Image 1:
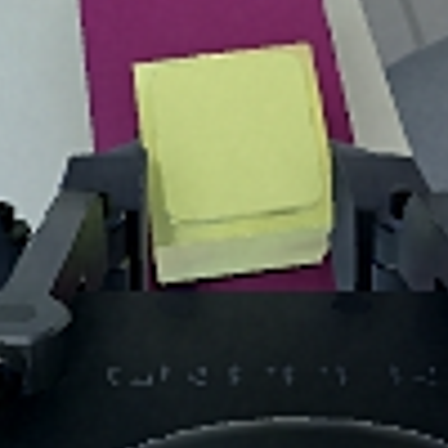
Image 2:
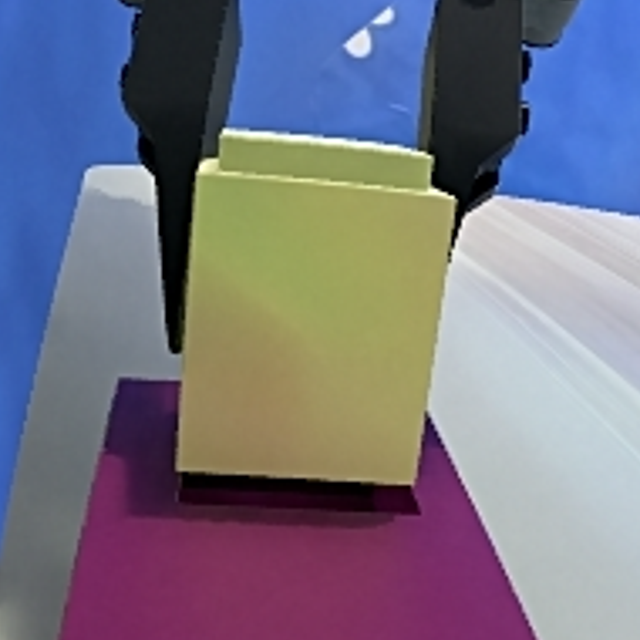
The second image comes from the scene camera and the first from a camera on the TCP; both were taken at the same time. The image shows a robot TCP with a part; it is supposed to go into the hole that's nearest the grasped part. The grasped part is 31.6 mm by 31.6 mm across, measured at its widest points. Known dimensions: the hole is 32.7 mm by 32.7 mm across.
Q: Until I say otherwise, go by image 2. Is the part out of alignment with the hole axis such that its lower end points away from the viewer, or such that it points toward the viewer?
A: Toward
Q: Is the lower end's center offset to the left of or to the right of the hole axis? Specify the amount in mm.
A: Left, 0.7 mm
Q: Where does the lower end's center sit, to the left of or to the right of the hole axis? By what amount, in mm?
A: Left, 0.7 mm
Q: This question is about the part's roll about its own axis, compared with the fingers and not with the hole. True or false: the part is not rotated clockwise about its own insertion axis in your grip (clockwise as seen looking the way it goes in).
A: True
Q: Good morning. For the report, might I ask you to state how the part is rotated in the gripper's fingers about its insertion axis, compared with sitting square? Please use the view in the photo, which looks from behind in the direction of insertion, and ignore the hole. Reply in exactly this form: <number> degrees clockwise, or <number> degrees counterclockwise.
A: 7 degrees counterclockwise
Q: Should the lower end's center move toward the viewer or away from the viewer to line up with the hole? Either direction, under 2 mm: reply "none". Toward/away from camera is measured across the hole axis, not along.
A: none
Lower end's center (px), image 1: (228, 190)
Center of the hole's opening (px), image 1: (224, 195)
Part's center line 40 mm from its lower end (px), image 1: (235, 138)
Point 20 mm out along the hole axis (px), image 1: (226, 163)
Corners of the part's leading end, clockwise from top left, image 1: (140, 122), (293, 103), (321, 262), (158, 283)
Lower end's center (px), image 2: (289, 437)
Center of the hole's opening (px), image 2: (292, 455)
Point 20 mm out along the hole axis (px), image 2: (306, 325)
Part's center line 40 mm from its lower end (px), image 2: (317, 161)
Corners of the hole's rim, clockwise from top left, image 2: (183, 406), (383, 417), (421, 515), (177, 503)
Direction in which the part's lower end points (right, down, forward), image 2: [-0.10, 0.89, 0.45]
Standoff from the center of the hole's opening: 2.8 mm
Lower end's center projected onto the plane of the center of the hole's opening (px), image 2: (287, 455)
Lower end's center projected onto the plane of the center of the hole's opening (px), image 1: (228, 194)
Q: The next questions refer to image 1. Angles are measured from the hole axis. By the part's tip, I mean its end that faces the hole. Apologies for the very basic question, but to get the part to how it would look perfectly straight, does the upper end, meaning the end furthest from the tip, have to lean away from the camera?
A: Yes
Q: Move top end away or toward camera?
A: away
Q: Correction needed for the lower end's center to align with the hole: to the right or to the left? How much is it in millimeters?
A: Left, 0.7 mm
